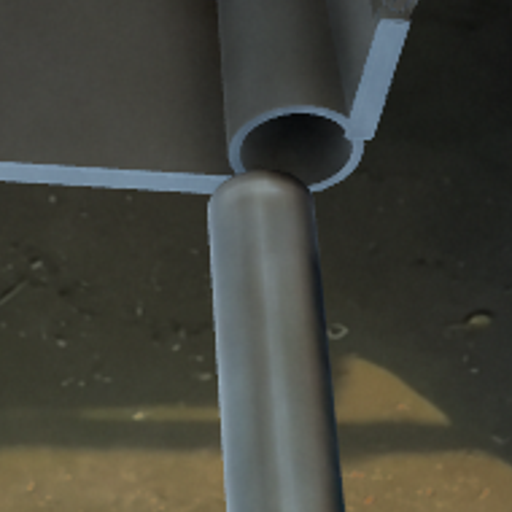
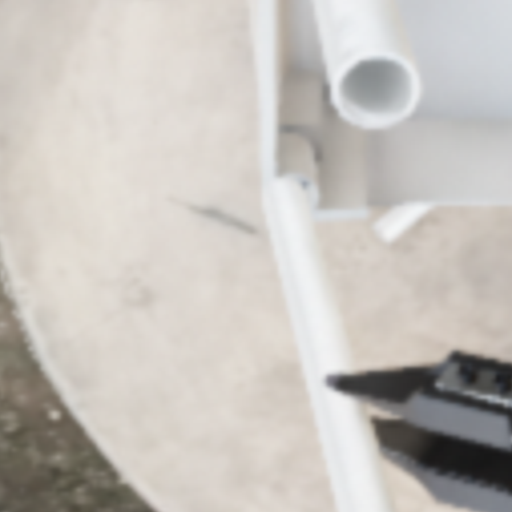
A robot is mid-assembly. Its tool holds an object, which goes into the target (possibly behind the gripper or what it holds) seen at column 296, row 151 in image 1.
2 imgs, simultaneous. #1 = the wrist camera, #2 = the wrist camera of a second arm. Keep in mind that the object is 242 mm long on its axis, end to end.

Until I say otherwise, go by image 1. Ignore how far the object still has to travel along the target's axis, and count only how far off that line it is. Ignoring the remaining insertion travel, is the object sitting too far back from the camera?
Yes.
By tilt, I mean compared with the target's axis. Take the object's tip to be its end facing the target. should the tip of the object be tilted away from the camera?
no
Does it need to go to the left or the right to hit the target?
right
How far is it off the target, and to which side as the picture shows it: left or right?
5.3 mm to the left
